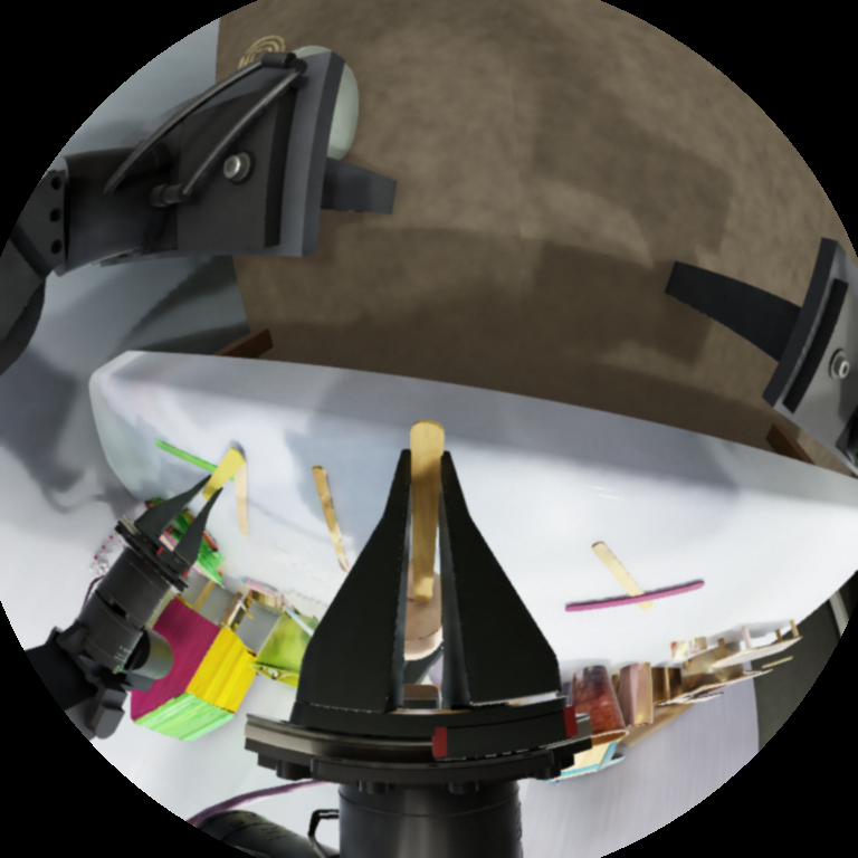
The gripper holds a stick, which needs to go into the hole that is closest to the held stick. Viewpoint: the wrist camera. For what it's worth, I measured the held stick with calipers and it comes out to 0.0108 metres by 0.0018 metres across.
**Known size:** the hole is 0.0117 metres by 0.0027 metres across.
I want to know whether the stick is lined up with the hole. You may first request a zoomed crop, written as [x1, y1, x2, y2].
[360, 520, 480, 640]
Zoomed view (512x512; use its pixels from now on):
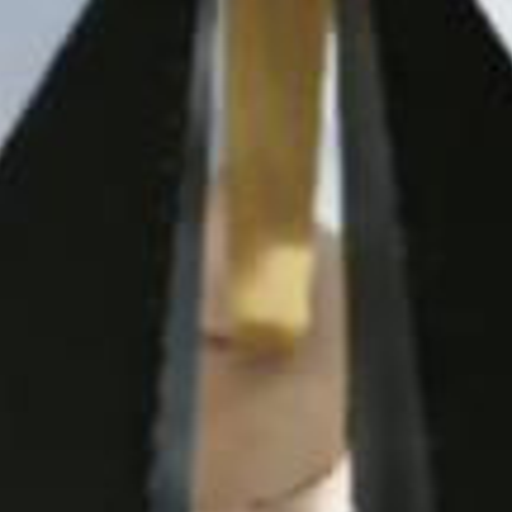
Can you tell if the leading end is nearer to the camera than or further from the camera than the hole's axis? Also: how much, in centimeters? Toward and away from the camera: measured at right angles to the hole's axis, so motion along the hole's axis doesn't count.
Nearer, 0.24 cm
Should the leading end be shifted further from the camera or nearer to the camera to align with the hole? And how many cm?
Further, 0.24 cm
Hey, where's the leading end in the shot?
x=266, y=352
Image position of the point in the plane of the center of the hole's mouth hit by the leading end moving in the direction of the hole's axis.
x=265, y=357
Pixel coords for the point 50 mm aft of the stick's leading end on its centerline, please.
x=270, y=195
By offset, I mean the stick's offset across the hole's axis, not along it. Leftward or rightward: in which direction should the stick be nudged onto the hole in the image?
Leftward
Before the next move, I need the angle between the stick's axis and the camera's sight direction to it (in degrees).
23°
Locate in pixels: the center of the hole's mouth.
x=209, y=340
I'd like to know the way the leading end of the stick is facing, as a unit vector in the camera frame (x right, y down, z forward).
[-0.03, 0.81, 0.59]
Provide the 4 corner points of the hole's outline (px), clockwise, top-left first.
x=175, y=322, x=249, y=342, x=244, y=357, x=169, y=337
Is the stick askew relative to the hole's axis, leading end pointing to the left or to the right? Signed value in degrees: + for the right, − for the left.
1
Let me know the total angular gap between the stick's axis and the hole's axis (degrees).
2°
